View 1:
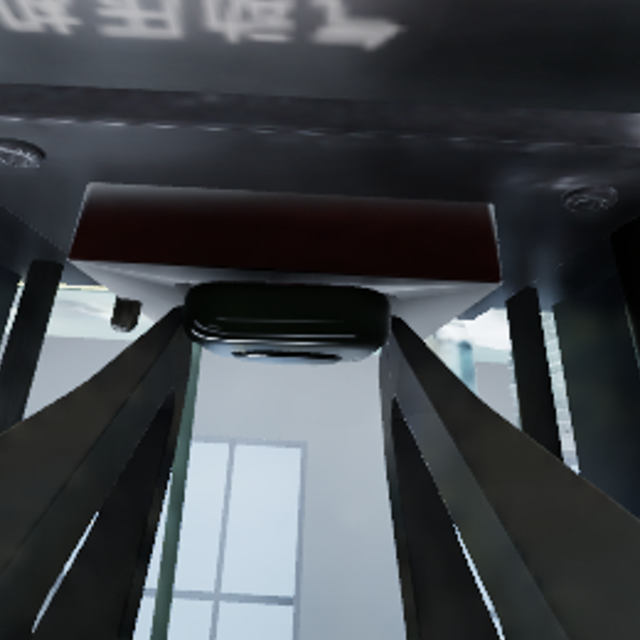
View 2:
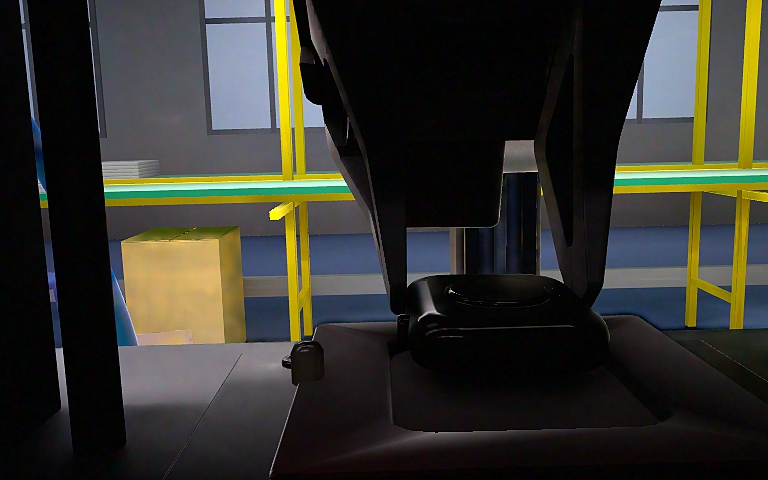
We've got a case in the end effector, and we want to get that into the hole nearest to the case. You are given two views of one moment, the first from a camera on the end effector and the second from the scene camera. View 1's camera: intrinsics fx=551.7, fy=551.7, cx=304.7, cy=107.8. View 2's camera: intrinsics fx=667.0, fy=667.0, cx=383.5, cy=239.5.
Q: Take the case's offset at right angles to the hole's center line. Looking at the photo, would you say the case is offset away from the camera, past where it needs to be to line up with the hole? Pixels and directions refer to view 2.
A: Yes

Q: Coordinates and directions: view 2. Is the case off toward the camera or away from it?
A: away

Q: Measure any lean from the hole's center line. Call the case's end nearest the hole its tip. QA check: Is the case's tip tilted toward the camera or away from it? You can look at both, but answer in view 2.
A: The tip is tilted 2° away from the camera.

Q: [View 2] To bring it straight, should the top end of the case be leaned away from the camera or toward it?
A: Lean it 2 degrees away from the camera.

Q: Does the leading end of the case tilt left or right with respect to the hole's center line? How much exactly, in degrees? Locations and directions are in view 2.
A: 1 deg left
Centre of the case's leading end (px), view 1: (289, 301)
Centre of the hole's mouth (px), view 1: (287, 310)
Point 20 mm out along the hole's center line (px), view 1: (281, 405)
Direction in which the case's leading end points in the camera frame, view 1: [0.03, -0.88, 0.48]
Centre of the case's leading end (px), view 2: (495, 339)
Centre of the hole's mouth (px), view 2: (506, 371)
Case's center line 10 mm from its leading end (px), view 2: (496, 294)
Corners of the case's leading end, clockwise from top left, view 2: (403, 311), (556, 309), (620, 377), (413, 379)
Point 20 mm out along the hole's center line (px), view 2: (506, 269)
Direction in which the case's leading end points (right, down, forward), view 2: [0.01, 0.98, 0.18]
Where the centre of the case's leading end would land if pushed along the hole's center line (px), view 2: (495, 344)
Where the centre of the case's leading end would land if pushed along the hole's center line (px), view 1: (289, 296)
